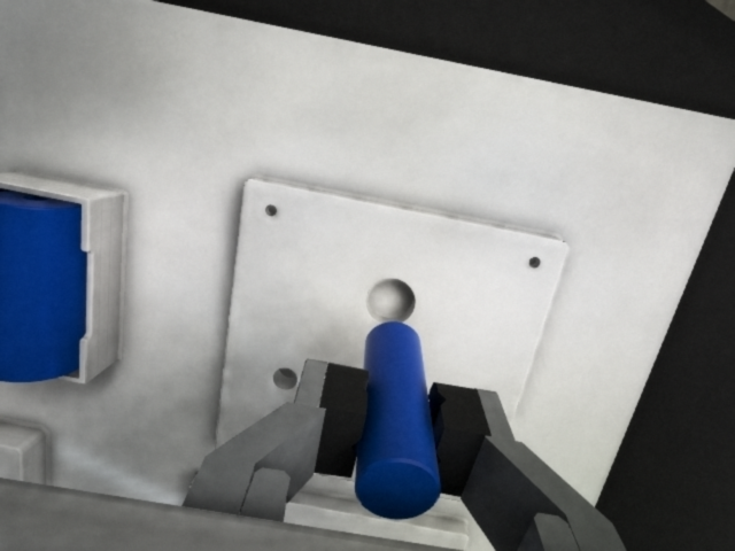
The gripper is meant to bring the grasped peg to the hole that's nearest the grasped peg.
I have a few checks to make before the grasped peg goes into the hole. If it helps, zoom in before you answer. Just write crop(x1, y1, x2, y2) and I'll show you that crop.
crop(270, 251, 570, 551)
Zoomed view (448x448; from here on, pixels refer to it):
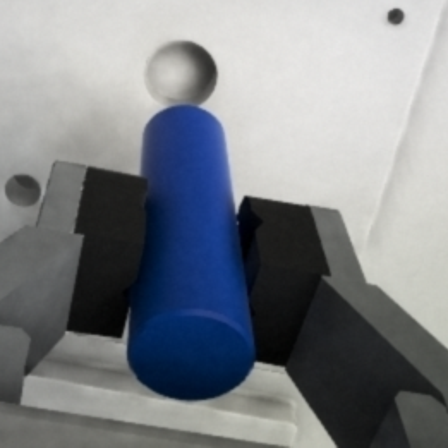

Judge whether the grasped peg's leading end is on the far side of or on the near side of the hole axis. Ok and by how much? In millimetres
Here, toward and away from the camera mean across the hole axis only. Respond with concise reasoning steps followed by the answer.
Leading end at [183, 139], hole at [180, 76]
Gap along the axis ≈ 29.5 mm
Pushed straight in, it lands at [181, 87]
Its miss has a component of 11.1 px to the far side
Scale that way ≈ 4.01 px/mm
Offset = 11.1 / 4.01 = 2.8 mm
Final answer: 2.8 mm to the far side

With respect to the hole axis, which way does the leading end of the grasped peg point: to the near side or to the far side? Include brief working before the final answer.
If it were straight, the grasped peg would be seen about 25° from end-on
It's seen about 33° from end-on
Its back end leans 33 - 25 = 8° to the far side, so its leading end points to the near side
Final answer: near side

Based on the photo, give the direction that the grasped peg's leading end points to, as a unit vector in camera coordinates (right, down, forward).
[0.03, -0.41, 0.91]

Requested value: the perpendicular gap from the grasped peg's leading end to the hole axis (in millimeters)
2.8
